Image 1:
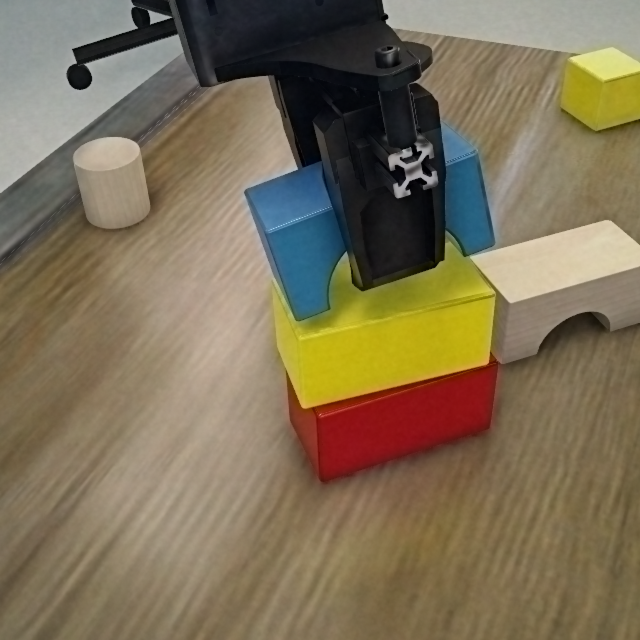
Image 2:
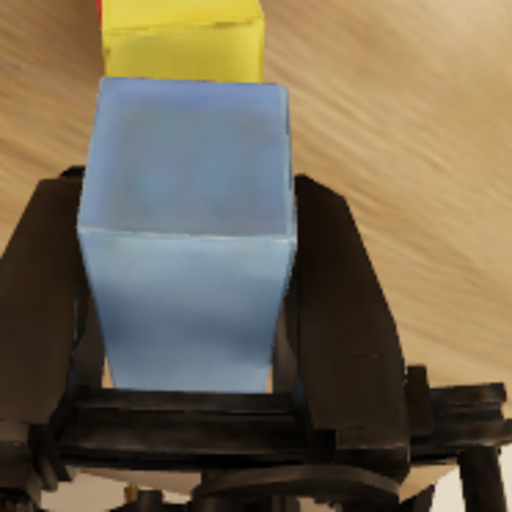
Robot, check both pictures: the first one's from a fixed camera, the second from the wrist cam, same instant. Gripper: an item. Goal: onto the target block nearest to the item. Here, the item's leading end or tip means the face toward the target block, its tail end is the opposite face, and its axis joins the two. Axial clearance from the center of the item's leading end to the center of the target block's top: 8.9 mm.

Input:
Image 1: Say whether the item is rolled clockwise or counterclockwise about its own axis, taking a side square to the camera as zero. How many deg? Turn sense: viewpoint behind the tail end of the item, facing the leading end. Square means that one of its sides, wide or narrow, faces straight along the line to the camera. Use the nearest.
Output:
counterclockwise, 11 deg
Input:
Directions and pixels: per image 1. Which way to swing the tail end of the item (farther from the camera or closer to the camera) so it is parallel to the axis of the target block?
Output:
closer
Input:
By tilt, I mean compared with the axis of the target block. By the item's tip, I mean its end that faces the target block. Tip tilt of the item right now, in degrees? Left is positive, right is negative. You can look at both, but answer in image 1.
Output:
-14°
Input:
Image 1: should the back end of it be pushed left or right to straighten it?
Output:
right
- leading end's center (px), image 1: (381, 260)
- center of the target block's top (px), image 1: (381, 284)
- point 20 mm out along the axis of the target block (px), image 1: (382, 228)
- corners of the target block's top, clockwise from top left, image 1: (269, 276), (456, 237), (498, 292), (297, 338)
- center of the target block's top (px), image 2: (187, 158)
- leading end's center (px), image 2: (193, 189)
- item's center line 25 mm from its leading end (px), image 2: (188, 308)
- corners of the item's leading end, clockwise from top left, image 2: (100, 74), (290, 81), (262, 272), (123, 266)
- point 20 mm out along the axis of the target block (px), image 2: (201, 231)
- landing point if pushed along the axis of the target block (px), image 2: (187, 159)
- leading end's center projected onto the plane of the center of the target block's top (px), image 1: (381, 284)
